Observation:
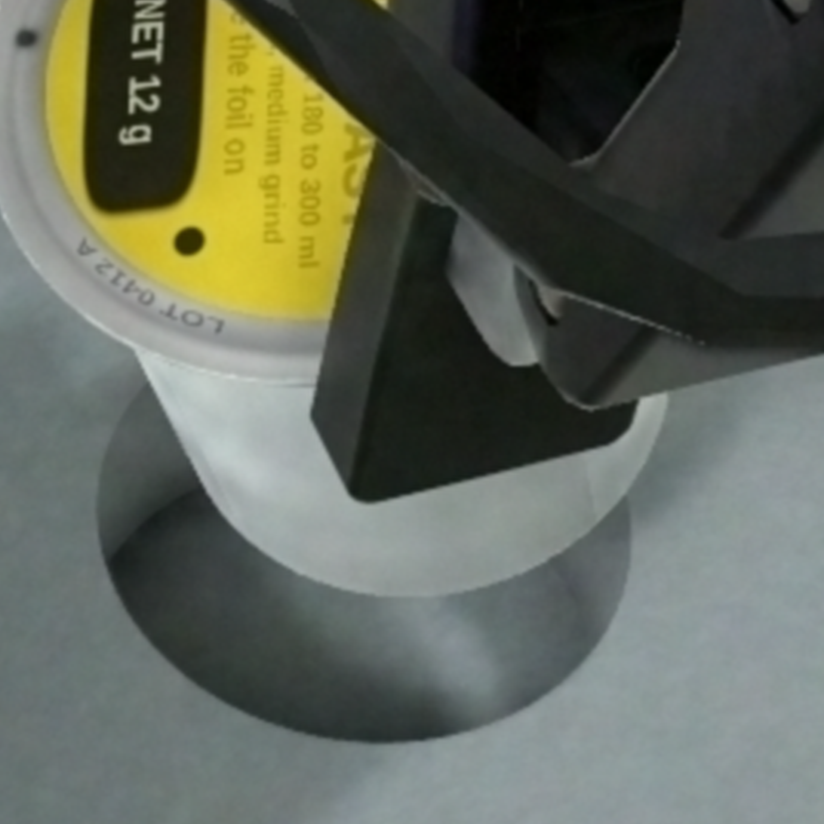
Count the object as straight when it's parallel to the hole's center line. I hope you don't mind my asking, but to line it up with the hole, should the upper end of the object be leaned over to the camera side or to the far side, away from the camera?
Far side
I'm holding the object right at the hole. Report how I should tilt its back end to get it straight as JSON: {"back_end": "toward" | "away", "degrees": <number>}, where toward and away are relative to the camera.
{"back_end": "away", "degrees": 9}
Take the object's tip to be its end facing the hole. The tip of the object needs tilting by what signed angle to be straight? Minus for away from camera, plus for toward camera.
+9°
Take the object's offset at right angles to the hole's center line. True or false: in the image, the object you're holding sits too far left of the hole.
False
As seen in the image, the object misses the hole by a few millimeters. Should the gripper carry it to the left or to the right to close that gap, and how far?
To the left, 3 mm
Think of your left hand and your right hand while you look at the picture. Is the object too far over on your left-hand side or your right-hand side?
It's too far over on the right-hand side.
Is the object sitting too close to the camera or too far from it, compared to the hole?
Too far
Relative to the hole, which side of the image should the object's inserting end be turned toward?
Left
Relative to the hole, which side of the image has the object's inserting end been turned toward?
Right
